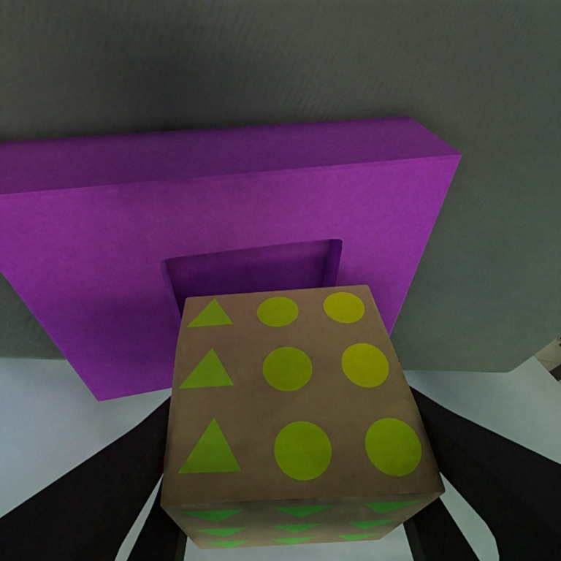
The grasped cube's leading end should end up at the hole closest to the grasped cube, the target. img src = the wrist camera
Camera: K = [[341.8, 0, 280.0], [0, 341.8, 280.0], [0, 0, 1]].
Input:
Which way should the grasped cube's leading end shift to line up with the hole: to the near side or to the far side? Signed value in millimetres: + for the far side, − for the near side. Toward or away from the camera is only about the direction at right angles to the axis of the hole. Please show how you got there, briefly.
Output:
Leading end at (282, 342), hole at (257, 309)
Gap along the axis ≈ 15.7 mm
Pushed straight in, it lands at (273, 310)
Its miss has a component of 5.1 px to the far side
Scale that way ≈ 1.63 px/mm
Offset = 5.1 / 1.63 = 3.1 mm
Answer: -3.1
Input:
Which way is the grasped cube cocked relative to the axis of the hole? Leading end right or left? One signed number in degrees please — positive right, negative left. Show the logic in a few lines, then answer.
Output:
Leading end at (282, 342)
50 mm back along its center line: (291, 500)
If it were straight, that would be at (323, 494)
The difference has a component of 32.6 px left
At about 3.78 px/mm, that's 32.6 / 3.78 = 8.6 mm
Its rear end leans asin(8.6 / 50) = 10° that way, so its leading end points right
Answer: +10
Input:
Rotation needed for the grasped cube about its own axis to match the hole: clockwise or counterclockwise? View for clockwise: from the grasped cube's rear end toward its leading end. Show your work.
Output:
Across its leading end, its midline runs from (204, 348) to (359, 337)
Matched to the hole, that would run from (203, 344) to (358, 340)
So it's rolled about 4° counterclockwise
Answer: clockwise
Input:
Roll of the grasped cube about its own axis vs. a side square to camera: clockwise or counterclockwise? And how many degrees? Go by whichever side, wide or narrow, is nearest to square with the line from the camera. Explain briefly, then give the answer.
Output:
Across its leading end, its midline runs from (204, 348) to (359, 337)
Square to the camera, that would run from (204, 347) to (359, 337)
So it's rolled about 1° counterclockwise
Answer: counterclockwise, 1 deg
